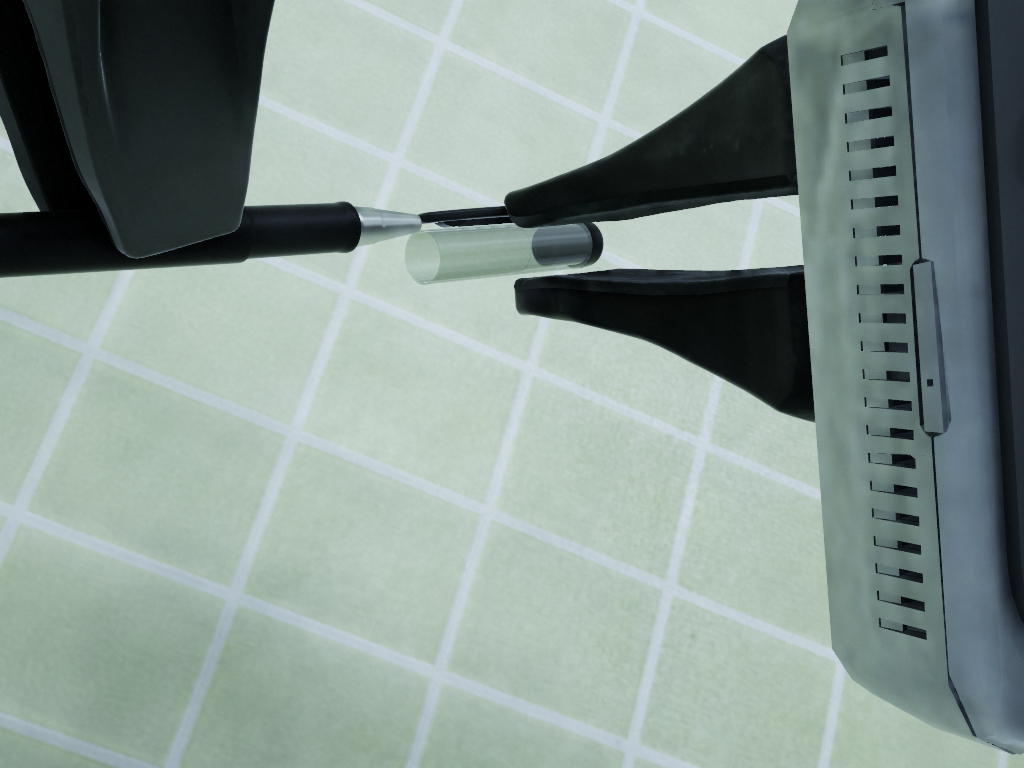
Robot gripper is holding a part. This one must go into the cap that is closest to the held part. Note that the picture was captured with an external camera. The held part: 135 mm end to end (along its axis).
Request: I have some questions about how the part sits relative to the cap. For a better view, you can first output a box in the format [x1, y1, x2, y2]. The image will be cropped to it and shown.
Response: [250, 80, 540, 370]
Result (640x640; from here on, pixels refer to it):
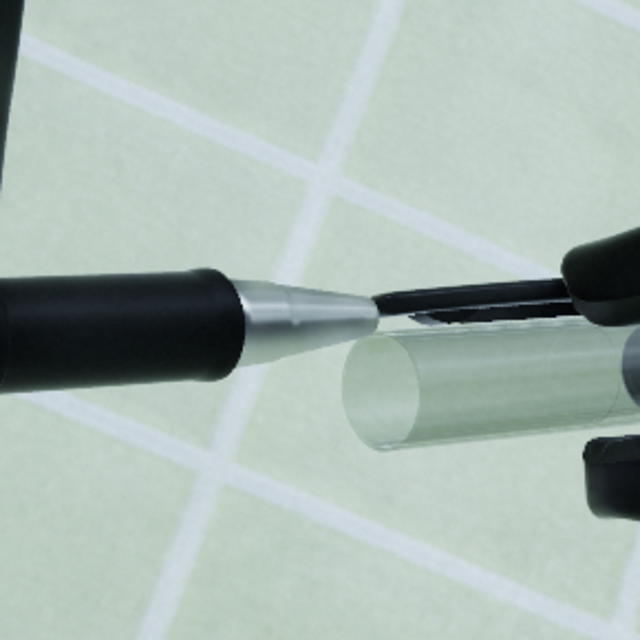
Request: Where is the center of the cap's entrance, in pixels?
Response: (380, 391)
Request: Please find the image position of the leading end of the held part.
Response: (367, 316)
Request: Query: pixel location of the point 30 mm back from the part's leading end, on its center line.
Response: (50, 332)
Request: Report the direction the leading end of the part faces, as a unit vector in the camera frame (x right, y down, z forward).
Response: [0.72, -0.11, 0.69]
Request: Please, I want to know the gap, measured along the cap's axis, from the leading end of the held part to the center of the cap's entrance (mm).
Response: 5.3 mm
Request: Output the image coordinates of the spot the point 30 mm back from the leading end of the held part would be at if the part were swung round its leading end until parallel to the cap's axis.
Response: (52, 336)
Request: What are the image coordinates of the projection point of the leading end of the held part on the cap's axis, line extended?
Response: (329, 395)
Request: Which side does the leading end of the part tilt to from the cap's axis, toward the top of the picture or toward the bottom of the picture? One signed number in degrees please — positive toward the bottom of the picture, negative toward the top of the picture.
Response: 0.5
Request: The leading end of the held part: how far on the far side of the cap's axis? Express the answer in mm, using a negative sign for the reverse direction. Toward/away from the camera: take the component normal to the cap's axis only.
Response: -5.3
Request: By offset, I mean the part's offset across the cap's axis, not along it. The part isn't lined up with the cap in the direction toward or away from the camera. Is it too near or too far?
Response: Too near
